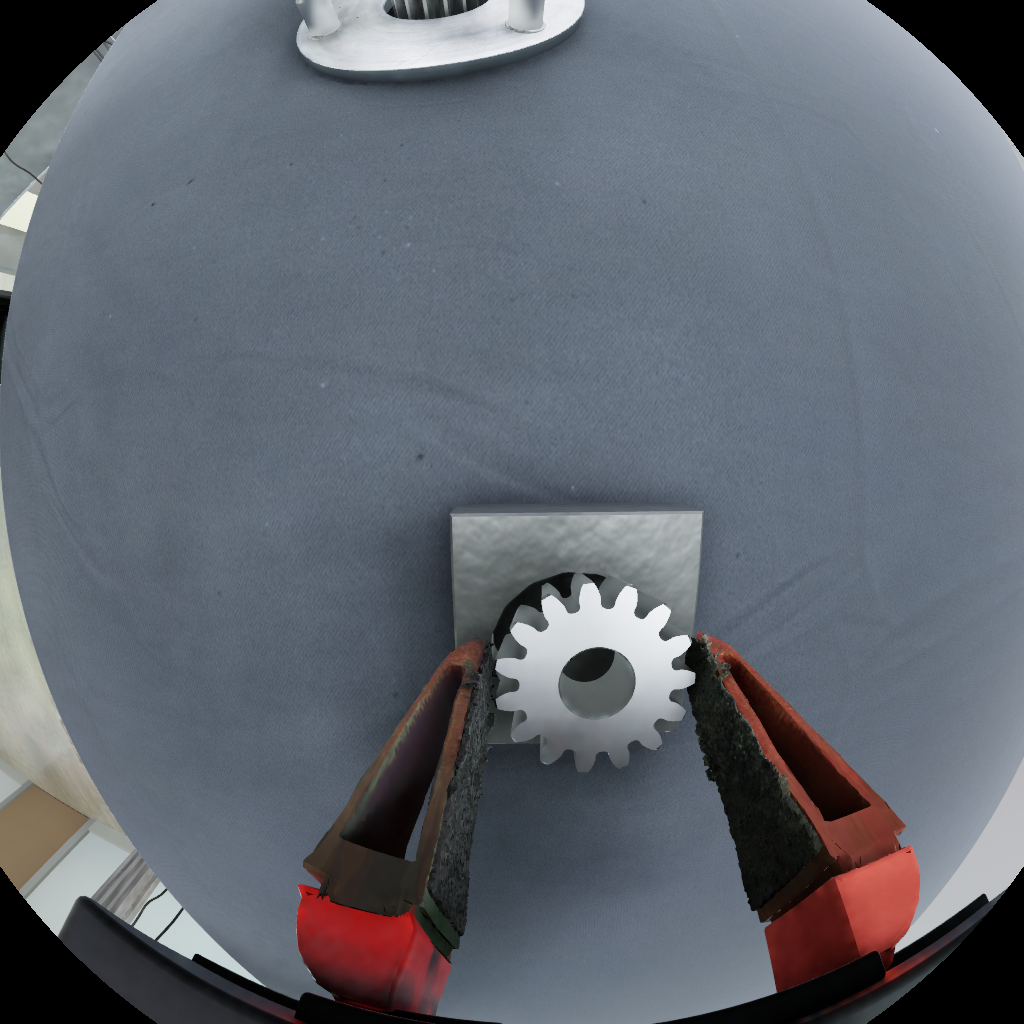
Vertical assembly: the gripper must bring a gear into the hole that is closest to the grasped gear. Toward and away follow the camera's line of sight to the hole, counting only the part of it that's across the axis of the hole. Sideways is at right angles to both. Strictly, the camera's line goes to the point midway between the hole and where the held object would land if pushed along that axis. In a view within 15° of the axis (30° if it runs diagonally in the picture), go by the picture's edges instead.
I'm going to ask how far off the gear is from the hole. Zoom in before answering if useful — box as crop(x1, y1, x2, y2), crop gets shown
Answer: crop(340, 460, 700, 820)
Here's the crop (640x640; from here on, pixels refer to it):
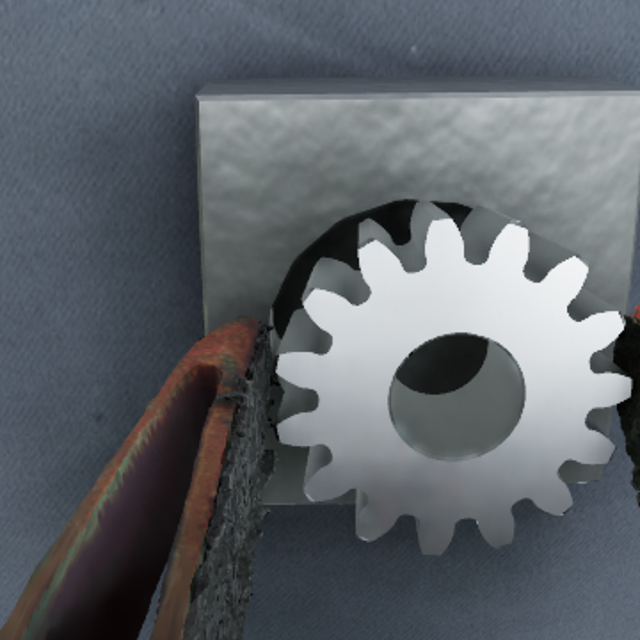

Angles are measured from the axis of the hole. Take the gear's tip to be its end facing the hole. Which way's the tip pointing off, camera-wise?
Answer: Away from the camera.

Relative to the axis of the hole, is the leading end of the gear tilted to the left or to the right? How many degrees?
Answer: 0°

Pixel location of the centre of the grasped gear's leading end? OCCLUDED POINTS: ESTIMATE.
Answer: (436, 344)

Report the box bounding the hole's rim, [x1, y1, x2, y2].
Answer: [269, 200, 547, 454]

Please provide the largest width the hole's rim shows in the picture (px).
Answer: 285 px

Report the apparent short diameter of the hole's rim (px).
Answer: 248 px

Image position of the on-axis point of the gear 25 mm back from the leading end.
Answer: (457, 398)

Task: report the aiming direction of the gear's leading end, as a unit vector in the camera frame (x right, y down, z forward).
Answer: [0.07, 0.08, 0.99]

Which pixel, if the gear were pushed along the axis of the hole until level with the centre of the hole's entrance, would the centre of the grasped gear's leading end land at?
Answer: (429, 328)

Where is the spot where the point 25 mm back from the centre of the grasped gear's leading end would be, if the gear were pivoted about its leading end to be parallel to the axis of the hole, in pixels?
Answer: (473, 436)
